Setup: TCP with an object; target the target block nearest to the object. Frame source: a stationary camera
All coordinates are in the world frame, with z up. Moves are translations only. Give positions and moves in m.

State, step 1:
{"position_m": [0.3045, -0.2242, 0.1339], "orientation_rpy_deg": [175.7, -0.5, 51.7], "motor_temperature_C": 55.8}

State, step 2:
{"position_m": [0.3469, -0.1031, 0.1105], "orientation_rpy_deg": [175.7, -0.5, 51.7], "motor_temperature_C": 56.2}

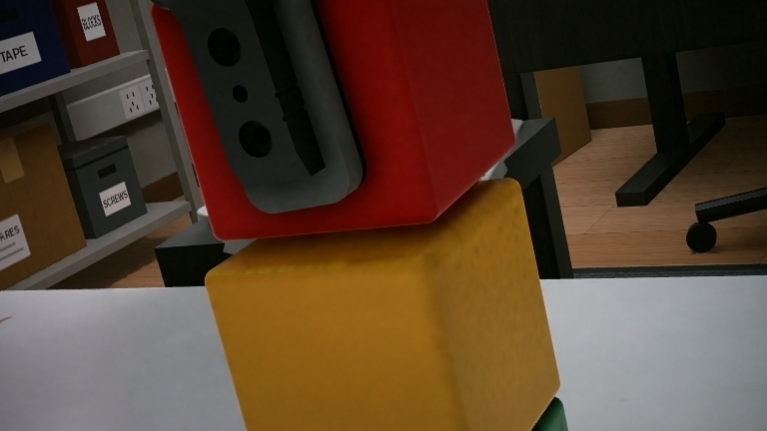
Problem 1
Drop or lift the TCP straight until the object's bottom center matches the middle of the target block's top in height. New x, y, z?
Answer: [0.3469, -0.1031, 0.1083]

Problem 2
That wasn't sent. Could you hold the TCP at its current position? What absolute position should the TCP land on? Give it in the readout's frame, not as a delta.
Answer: [0.3469, -0.1031, 0.1105]

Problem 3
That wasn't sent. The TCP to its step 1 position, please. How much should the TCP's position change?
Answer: [-0.0424, -0.1211, 0.0234]
